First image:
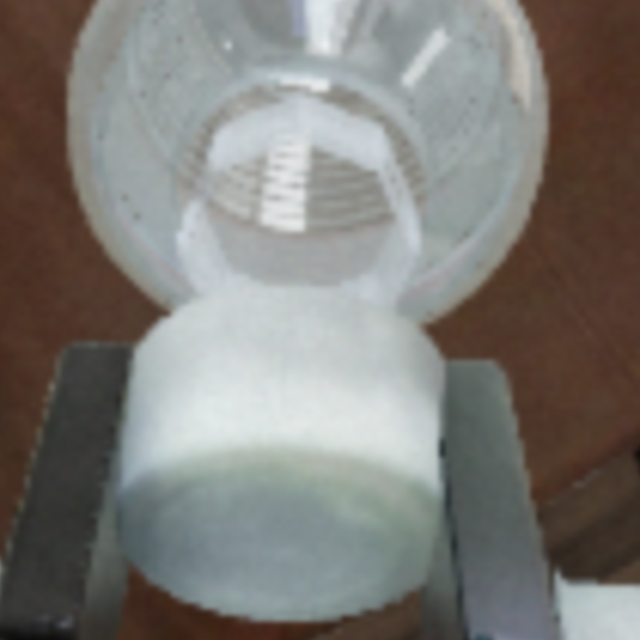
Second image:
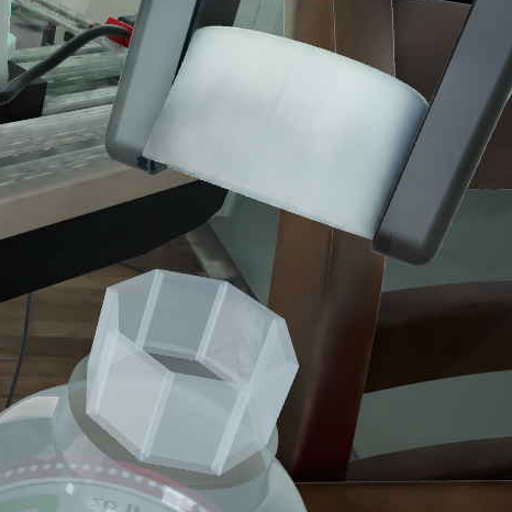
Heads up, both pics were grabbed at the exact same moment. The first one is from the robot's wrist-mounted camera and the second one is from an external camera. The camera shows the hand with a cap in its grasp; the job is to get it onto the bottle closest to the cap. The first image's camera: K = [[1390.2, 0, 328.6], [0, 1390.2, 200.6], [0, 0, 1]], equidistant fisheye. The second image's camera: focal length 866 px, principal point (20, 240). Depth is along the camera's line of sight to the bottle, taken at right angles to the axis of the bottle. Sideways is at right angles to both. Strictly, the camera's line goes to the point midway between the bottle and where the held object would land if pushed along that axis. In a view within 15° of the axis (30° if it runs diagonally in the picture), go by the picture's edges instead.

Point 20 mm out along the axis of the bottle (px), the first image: (291, 323)

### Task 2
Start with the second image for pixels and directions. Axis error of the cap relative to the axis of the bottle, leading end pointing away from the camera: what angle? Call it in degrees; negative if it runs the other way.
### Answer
-25
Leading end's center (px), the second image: (256, 197)
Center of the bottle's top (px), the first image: (296, 245)

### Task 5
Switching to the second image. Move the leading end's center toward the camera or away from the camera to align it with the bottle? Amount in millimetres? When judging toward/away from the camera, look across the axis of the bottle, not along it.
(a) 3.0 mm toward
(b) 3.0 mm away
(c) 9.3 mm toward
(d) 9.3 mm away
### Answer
c

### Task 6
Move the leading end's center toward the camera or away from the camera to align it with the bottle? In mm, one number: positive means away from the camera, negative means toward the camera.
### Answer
-9.3
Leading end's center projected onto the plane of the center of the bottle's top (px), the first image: (293, 332)
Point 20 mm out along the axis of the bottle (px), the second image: (247, 181)
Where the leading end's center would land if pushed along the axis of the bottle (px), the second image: (224, 292)
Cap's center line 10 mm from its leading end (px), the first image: (285, 480)

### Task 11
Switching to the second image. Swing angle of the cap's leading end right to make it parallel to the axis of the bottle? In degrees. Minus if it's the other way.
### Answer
3
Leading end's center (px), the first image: (289, 392)
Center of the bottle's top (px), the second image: (200, 325)

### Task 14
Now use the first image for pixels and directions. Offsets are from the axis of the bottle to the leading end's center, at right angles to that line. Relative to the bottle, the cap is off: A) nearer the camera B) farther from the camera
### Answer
B

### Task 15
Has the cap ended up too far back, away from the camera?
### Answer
Yes
